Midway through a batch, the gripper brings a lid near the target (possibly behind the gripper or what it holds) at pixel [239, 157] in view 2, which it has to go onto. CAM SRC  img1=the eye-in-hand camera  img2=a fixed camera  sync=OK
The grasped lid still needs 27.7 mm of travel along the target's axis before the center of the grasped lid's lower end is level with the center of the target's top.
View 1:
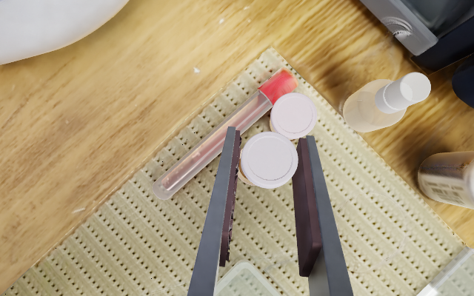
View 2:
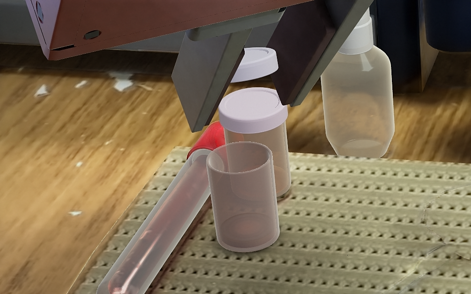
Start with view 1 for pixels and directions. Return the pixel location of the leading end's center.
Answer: (268, 161)
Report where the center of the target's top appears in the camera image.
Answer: (255, 164)
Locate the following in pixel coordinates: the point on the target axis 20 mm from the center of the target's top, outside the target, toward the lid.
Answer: (256, 164)
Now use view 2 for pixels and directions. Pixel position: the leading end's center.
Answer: (241, 73)
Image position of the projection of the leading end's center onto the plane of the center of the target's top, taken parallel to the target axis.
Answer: (250, 150)
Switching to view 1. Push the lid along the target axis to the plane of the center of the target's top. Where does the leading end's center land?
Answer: (265, 162)
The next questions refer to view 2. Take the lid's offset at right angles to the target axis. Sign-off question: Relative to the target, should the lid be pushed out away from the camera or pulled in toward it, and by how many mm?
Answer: In toward the camera, 3.5 mm
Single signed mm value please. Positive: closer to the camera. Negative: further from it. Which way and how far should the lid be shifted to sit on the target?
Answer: 3.5
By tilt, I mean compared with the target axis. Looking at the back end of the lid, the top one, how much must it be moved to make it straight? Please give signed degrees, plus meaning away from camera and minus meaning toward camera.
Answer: -13°
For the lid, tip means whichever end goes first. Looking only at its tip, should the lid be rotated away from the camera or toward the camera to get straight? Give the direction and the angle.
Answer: Away from the camera, 13°
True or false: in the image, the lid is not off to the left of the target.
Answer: True
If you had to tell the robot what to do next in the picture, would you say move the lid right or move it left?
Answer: I'd say move it left.
